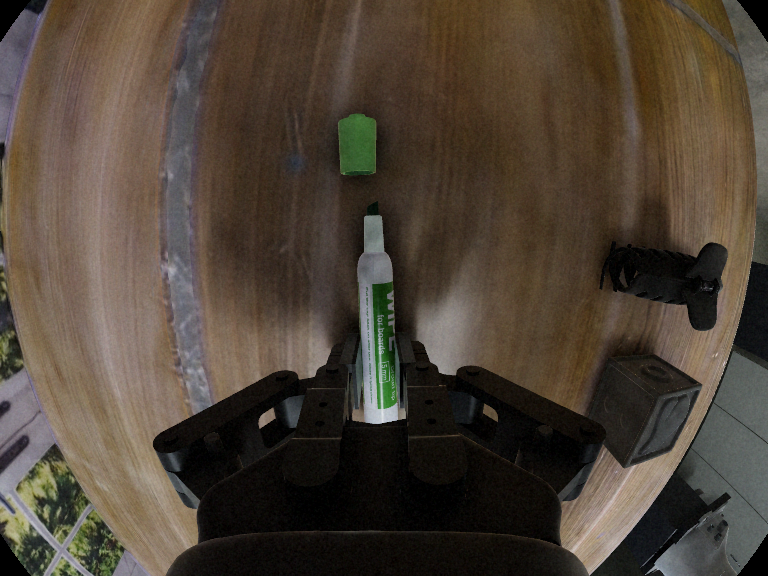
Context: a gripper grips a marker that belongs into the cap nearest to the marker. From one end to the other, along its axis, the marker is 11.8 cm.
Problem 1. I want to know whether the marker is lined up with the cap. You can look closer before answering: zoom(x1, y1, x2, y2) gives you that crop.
zoom(310, 150, 430, 270)
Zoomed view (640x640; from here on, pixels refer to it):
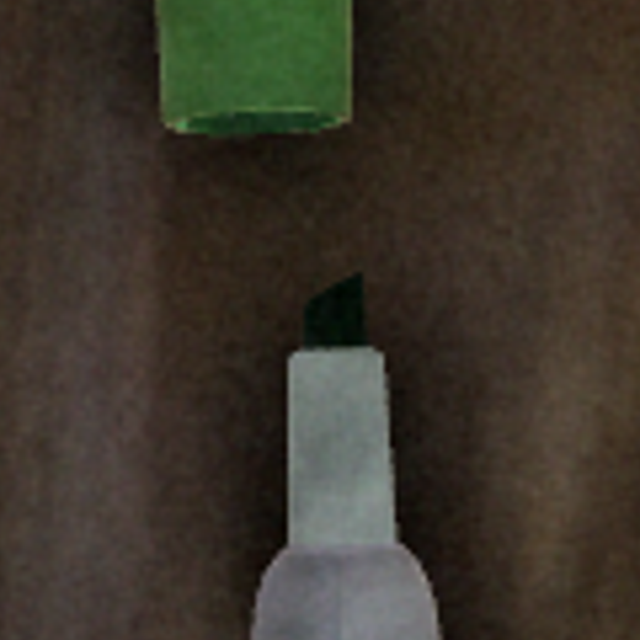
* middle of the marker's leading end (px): [343, 273]
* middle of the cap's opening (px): [257, 122]
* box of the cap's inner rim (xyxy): [176, 110, 338, 133]
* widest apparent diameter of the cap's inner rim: 162 px
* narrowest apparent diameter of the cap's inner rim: 22 px
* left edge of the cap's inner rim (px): [176, 126]
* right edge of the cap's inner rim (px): [339, 119]
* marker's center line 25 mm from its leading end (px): [353, 566]
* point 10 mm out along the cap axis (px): [261, 240]
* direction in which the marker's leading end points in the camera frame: [-0.03, -0.98, -0.20]
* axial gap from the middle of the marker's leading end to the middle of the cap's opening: 12.9 mm
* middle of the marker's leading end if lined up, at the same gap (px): [262, 274]
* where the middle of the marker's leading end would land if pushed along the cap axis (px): [339, 123]
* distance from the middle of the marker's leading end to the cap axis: 7.2 mm
